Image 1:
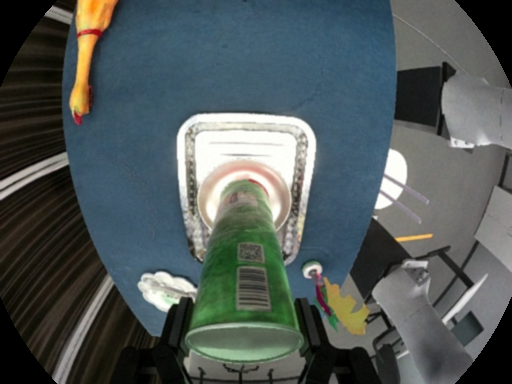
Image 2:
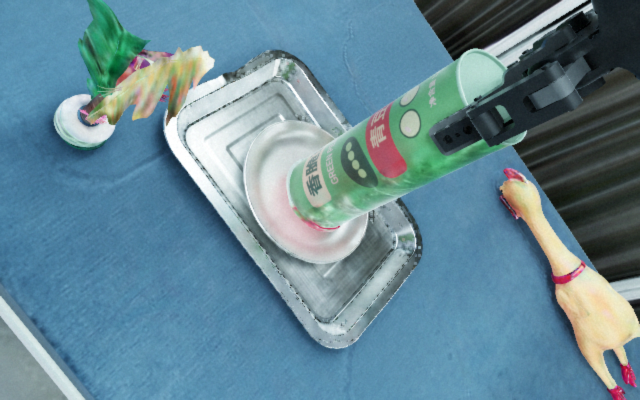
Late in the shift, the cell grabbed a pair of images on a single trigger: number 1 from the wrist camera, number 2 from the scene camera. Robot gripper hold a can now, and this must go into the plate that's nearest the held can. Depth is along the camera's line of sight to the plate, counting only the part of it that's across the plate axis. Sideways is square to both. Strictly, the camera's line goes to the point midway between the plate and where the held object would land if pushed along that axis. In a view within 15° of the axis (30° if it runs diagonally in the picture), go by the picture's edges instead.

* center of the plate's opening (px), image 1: [244, 205]
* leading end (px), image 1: [244, 201]
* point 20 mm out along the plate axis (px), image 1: [244, 212]
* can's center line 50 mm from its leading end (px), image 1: [244, 220]
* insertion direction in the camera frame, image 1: [-0.05, -0.40, 0.92]
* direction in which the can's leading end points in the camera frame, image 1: [-0.05, -0.39, 0.92]
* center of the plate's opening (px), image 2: [310, 189]
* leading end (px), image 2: [317, 194]
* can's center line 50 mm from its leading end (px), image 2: [352, 175]
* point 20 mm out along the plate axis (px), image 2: [323, 181]
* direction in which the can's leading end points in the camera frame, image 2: [-0.59, 0.32, 0.74]
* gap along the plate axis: 0.003 m
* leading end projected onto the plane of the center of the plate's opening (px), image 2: [315, 196]
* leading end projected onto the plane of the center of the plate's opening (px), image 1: [244, 200]
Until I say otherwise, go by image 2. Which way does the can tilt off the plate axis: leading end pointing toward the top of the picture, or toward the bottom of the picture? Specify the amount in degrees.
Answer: 0°
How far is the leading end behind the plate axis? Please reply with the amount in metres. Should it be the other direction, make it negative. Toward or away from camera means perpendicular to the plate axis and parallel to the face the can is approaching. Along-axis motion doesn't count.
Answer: 0.001
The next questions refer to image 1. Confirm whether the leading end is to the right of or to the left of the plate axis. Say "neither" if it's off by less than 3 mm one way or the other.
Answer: neither
